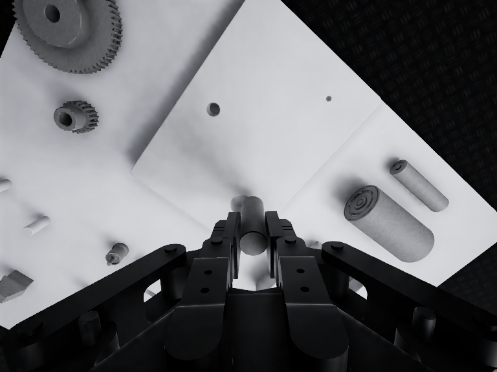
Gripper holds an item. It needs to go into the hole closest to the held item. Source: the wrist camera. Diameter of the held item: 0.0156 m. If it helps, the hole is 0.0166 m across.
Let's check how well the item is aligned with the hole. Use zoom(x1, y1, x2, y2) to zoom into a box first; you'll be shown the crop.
zoom(190, 150, 290, 250)
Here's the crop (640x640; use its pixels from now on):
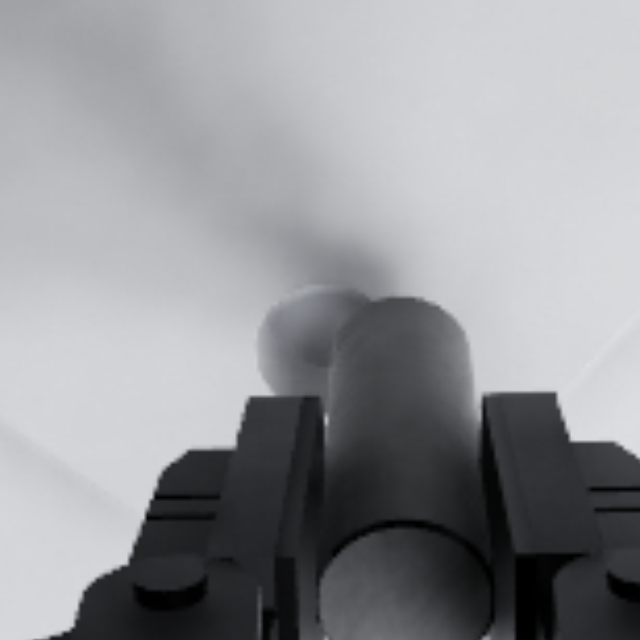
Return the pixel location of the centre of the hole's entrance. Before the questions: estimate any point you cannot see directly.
(326, 351)
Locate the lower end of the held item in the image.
(401, 358)
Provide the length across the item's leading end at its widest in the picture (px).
140
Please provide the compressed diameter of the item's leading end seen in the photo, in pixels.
126
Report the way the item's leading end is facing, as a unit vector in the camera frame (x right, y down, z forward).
[0.01, -0.35, 0.94]
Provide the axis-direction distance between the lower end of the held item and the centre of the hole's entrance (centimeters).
1.0
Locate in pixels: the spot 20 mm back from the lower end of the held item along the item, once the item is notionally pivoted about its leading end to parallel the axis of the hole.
(401, 441)
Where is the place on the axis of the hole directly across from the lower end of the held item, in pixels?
(322, 389)
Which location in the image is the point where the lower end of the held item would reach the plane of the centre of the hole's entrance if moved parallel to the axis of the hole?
(401, 322)
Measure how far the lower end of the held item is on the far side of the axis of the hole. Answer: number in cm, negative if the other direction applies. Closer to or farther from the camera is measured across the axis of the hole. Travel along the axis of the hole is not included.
-0.4
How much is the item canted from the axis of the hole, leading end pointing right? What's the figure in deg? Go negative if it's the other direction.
0
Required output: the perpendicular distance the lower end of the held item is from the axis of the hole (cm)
1.0
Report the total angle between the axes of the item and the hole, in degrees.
0
